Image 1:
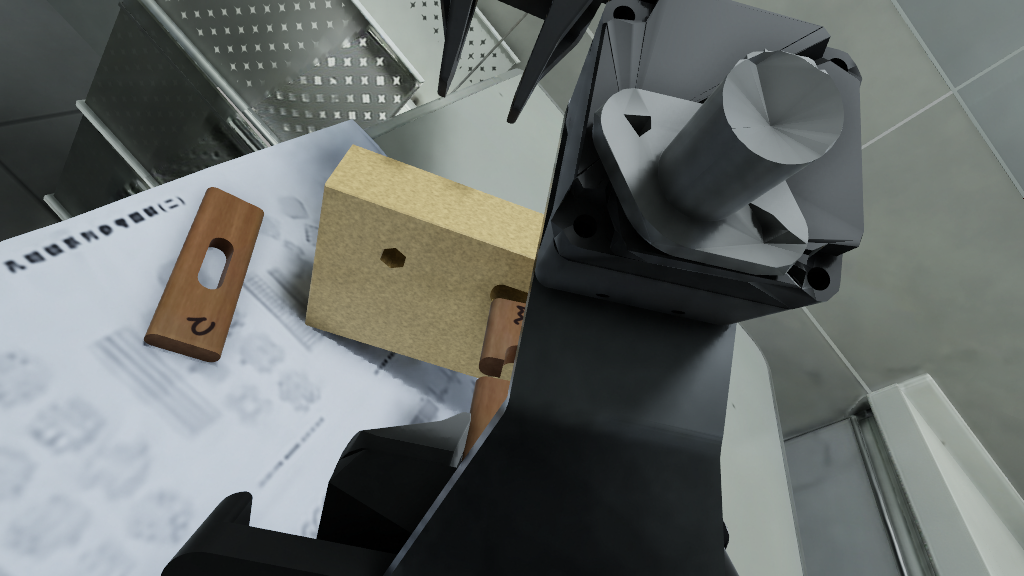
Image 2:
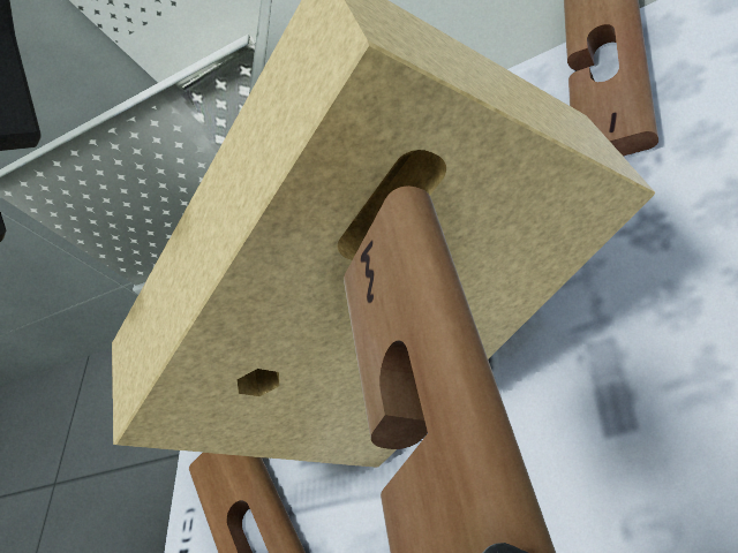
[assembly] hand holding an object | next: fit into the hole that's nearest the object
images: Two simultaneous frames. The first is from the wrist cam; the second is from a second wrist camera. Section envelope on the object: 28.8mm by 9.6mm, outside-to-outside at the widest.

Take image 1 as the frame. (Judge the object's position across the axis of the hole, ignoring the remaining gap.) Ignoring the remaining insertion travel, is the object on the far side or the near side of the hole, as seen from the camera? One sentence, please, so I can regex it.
It is on the near side.
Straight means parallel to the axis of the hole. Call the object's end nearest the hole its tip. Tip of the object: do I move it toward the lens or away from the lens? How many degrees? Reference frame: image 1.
Toward the lens, 7.7°
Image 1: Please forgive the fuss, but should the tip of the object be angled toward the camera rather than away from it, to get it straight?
Yes
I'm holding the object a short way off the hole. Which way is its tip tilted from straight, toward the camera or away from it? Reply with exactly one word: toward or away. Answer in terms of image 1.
away
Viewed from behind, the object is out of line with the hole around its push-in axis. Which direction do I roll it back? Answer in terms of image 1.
Clockwise
